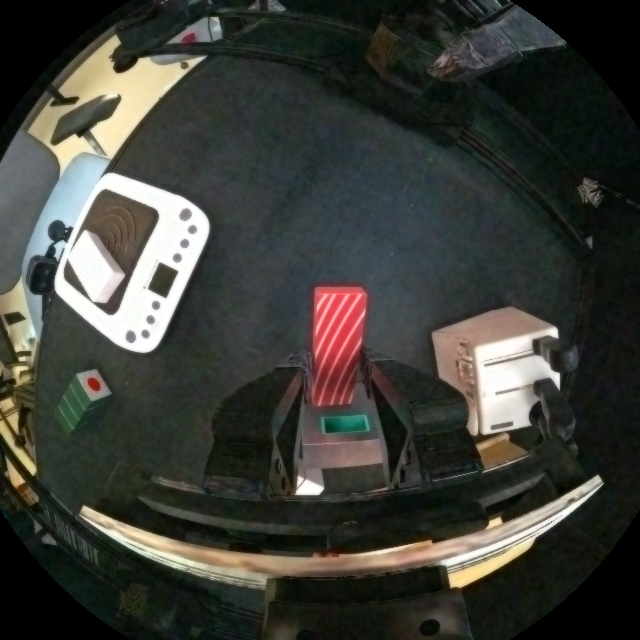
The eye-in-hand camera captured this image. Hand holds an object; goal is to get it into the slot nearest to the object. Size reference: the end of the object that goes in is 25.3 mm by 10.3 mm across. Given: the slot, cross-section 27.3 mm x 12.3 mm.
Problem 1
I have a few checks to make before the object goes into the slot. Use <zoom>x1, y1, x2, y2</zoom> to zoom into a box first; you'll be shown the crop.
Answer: <zoom>190, 250, 440, 500</zoom>
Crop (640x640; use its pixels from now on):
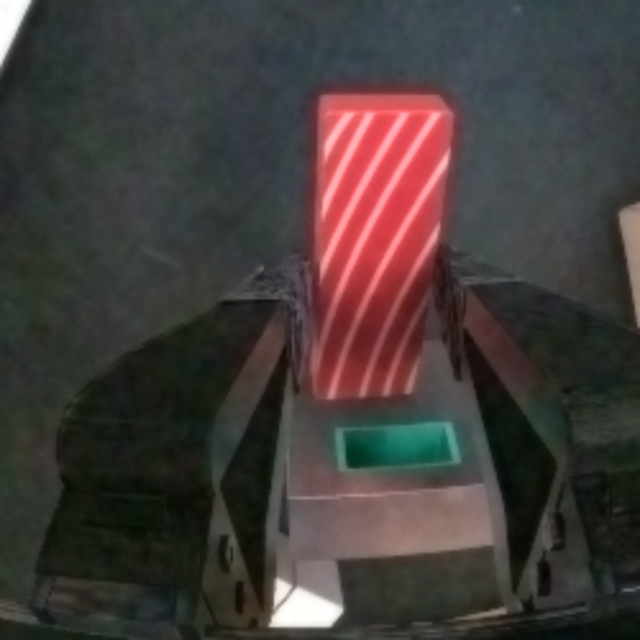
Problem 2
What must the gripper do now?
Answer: Swing the object's rear end 4° to the near side, pivoting on its leading end. Turn it 2° clockwise, as seen from its rear end. Move the object 11.0 mm right and 8.4 mm to the near side. Then guide it straight in.
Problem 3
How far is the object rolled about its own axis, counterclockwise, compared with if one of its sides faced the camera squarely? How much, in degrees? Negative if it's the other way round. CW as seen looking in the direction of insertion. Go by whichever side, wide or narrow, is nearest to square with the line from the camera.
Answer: +12
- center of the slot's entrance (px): [397, 446]
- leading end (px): [362, 383]
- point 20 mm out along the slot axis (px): [405, 397]
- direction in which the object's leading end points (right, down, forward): [-0.04, 0.89, 0.46]
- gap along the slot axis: 13.7 mm
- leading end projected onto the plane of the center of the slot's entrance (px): [358, 417]
